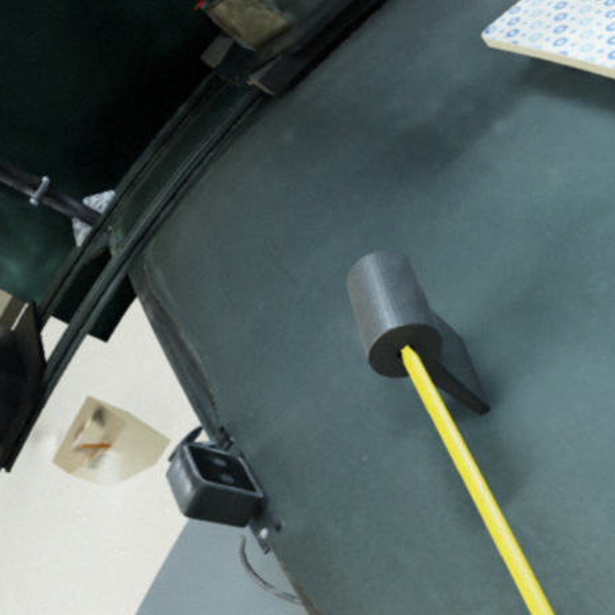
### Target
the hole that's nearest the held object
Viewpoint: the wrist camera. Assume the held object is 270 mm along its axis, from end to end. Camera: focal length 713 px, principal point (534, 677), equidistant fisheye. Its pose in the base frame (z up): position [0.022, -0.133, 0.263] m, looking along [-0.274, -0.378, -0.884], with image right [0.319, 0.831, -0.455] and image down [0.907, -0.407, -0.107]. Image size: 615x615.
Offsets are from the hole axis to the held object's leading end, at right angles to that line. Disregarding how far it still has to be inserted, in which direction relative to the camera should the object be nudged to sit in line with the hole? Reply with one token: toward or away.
away

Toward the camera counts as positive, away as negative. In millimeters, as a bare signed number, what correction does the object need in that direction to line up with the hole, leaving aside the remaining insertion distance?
-6.7
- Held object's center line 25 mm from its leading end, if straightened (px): (419, 391)
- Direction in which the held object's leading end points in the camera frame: [-0.42, -0.86, 0.29]
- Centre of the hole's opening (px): (405, 351)

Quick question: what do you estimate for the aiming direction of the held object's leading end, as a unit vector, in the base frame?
[-0.99, -0.11, 0.02]
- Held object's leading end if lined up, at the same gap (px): (408, 358)

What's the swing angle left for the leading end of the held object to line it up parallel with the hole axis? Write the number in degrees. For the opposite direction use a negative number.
-6

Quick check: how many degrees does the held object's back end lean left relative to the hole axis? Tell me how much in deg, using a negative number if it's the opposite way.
-6

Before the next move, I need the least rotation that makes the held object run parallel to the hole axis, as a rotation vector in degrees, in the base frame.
[0, -1, -6]
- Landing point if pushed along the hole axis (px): (402, 341)

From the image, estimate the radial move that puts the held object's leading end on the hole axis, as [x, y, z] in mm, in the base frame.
[0.0, -2.8, -6.1]

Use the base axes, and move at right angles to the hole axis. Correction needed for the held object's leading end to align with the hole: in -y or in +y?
-y
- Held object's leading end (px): (404, 347)

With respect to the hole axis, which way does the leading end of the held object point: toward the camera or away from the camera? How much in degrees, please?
Away, 1°

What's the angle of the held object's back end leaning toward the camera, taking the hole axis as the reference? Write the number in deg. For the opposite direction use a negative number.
1
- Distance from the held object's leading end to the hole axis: 6.7 mm
